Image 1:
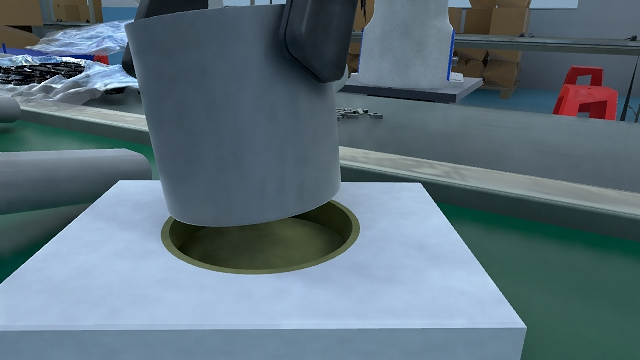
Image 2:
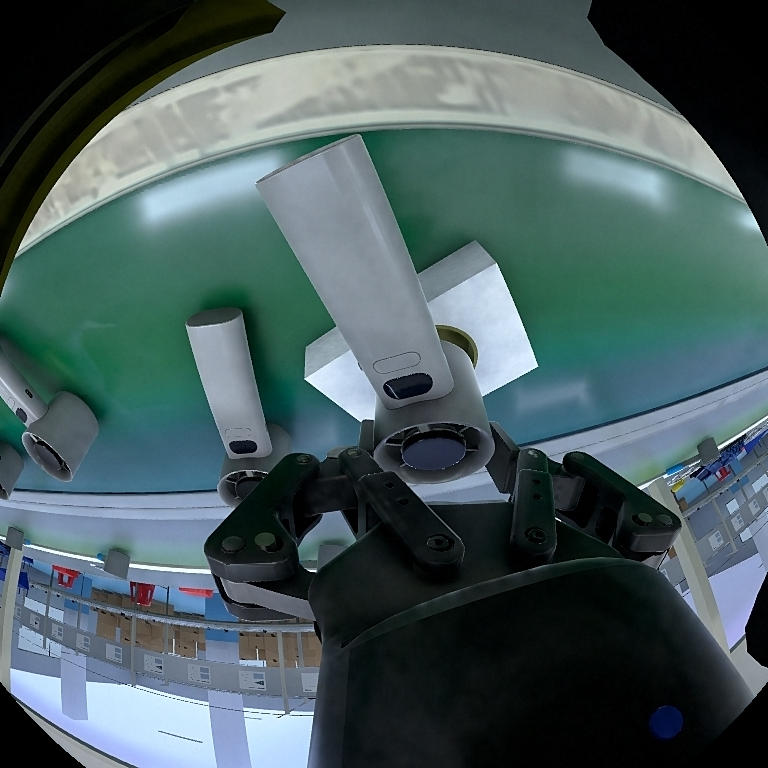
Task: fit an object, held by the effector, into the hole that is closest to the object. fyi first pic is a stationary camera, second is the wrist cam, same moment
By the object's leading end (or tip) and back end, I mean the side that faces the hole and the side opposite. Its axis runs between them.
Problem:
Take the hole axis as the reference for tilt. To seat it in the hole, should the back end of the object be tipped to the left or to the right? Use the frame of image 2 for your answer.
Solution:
right
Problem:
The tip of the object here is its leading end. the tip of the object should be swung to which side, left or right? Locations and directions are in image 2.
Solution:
left
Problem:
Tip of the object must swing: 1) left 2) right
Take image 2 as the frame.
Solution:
1
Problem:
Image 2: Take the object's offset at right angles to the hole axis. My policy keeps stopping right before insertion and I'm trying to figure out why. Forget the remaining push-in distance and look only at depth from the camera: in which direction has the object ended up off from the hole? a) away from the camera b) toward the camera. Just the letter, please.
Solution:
b
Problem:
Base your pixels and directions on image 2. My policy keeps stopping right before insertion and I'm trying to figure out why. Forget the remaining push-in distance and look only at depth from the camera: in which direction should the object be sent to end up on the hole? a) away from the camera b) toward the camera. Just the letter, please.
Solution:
a
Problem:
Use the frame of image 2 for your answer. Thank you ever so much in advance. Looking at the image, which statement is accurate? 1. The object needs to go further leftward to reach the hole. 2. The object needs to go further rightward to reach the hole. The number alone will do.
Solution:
2
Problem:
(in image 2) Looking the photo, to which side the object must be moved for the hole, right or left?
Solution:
Right
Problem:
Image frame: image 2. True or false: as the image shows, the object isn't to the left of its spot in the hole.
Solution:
False
